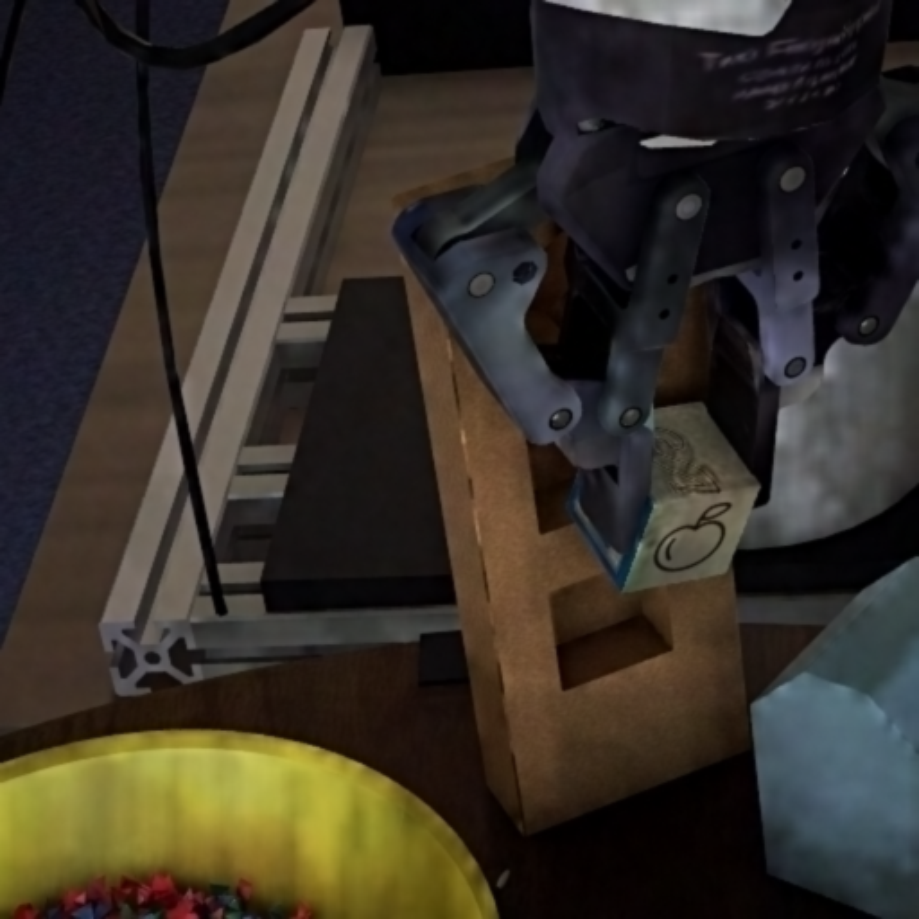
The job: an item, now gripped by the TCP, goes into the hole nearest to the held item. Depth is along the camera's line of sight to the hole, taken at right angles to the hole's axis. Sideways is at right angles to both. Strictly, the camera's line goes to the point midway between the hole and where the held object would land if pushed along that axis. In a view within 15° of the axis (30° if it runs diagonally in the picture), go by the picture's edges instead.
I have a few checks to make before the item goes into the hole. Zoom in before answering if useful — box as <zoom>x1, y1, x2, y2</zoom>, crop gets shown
<zoom>450, 280, 760, 590</zoom>
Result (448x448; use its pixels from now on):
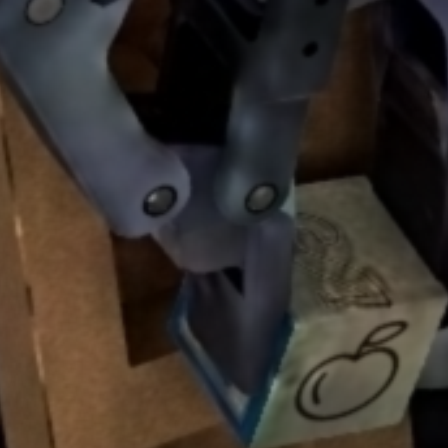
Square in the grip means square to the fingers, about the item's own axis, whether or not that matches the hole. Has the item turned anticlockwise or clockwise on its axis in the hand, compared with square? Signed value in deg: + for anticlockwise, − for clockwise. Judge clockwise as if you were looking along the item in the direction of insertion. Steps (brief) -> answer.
Across its leading end, its midline runs from [186, 264] to [341, 237]
Square in the fingers, that would run from [184, 274] to [344, 227]
So it's rolled about 10° clockwise
So: -10
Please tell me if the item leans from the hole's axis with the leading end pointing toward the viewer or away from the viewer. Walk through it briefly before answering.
Leading end at [264, 250]
20 mm back along its center line: [321, 334]
If it were straight, that would be at [318, 310]
The difference has a component of 22.9 px away from the viewer
At about 4.66 px/mm, that's 22.9 / 4.66 = 4.9 mm
Its tail end leans asin(4.9 / 20) = 14° that way, so its leading end points toward the viewer
So: Toward
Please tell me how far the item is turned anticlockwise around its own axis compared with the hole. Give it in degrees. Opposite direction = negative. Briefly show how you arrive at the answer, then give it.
Across its leading end, its midline runs from [186, 264] to [341, 237]
Matched to the hole, that would run from [183, 280] to [344, 221]
So it's rolled about 15° clockwise
So: -15
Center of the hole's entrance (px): [204, 262]
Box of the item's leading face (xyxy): [164, 172, 365, 328]
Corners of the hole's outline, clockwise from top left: [107, 215], [280, 154], [298, 308], [129, 369]
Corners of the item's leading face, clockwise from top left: [209, 197], [365, 172], [317, 301], [164, 328]
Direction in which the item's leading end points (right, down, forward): [-0.42, -0.68, 0.60]
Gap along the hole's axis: 5.8 mm
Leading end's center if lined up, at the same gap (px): [219, 279]
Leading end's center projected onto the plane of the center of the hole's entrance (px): [249, 234]
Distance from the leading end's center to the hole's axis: 8.8 mm
